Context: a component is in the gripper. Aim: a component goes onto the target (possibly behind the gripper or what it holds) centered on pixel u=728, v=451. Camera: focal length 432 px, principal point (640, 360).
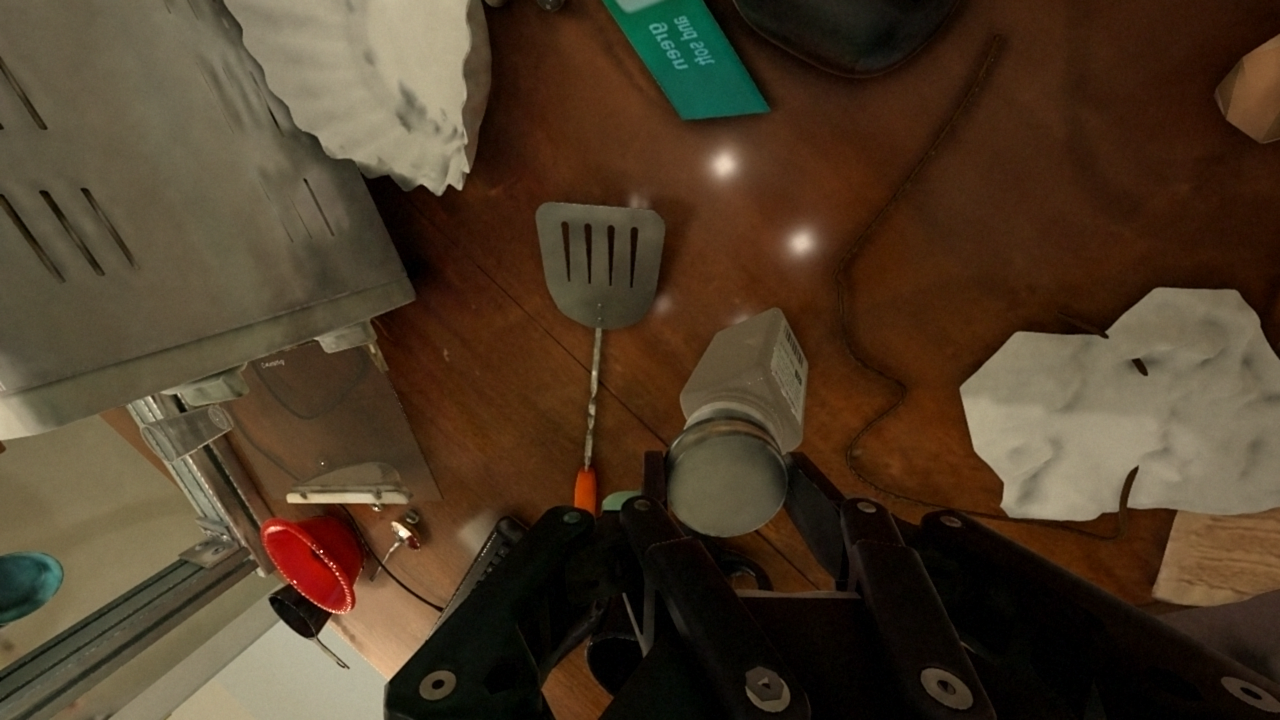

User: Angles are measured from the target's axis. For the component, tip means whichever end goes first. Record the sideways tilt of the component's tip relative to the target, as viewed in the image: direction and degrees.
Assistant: Left, 19°

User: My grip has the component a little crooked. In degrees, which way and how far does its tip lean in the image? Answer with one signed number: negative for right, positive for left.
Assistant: 19°

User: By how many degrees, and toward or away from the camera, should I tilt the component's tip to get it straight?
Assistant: 10 degrees, toward the camera.
